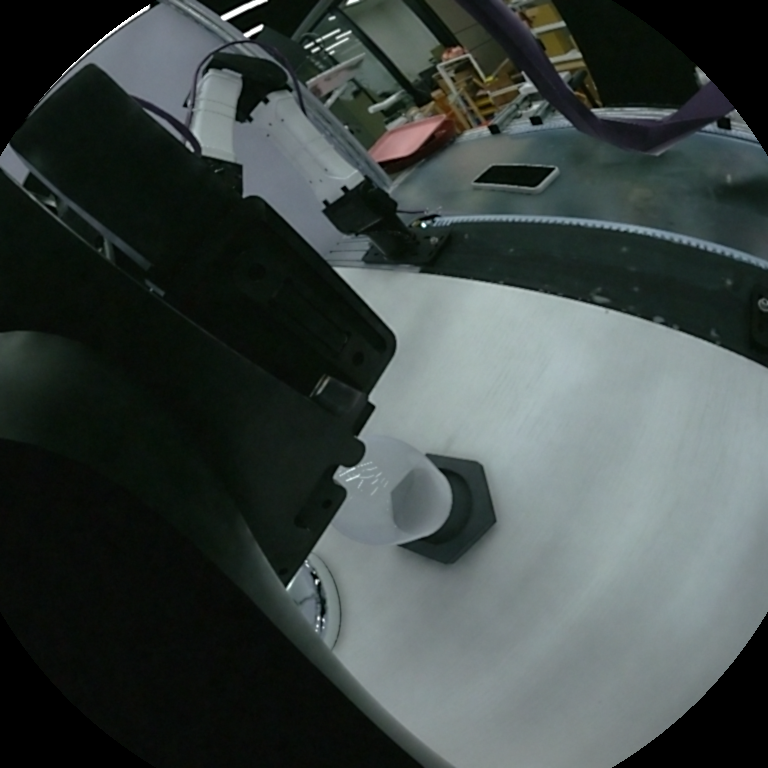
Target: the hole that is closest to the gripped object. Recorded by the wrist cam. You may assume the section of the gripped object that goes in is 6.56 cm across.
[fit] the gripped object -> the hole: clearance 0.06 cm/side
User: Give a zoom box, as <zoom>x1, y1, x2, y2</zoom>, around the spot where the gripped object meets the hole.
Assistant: <zoom>300, 360, 560, 620</zoom>
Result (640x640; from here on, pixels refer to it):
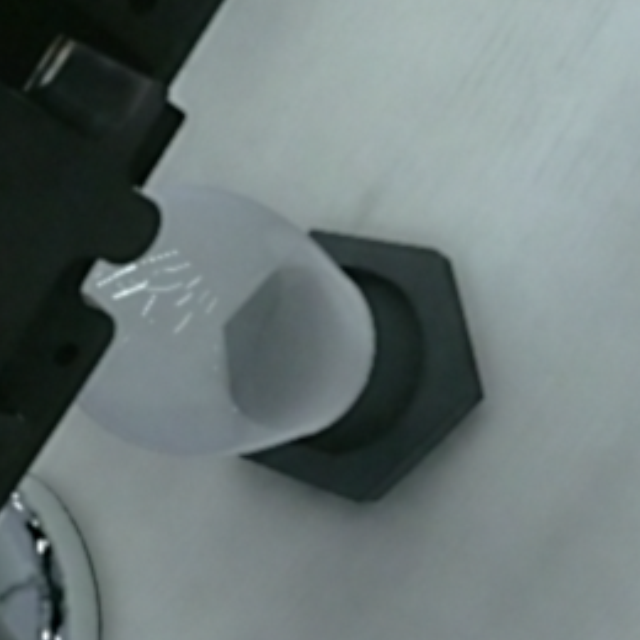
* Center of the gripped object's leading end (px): (290, 347)
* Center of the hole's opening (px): (333, 358)
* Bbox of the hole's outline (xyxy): [252, 265, 424, 454]
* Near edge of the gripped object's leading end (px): (369, 371)
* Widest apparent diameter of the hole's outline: 193 px
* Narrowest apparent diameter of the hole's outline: 167 px
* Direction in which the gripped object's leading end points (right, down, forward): [0.56, 0.43, 0.71]
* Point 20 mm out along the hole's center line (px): (304, 349)
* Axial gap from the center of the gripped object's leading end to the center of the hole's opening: 7.2 mm
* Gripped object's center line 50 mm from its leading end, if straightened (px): (202, 317)
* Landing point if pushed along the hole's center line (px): (300, 350)

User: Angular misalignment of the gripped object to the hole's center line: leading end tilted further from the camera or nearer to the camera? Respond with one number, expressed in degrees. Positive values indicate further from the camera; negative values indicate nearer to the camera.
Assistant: 4

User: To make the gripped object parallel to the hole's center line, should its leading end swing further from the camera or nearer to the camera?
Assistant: Nearer

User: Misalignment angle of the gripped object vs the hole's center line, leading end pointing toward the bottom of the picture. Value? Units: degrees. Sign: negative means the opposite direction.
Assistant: -1

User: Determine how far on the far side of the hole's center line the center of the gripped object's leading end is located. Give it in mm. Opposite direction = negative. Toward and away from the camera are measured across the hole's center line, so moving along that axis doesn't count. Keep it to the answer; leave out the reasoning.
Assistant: 13.6

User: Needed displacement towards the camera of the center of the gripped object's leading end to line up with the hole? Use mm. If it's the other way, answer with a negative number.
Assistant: 13.6
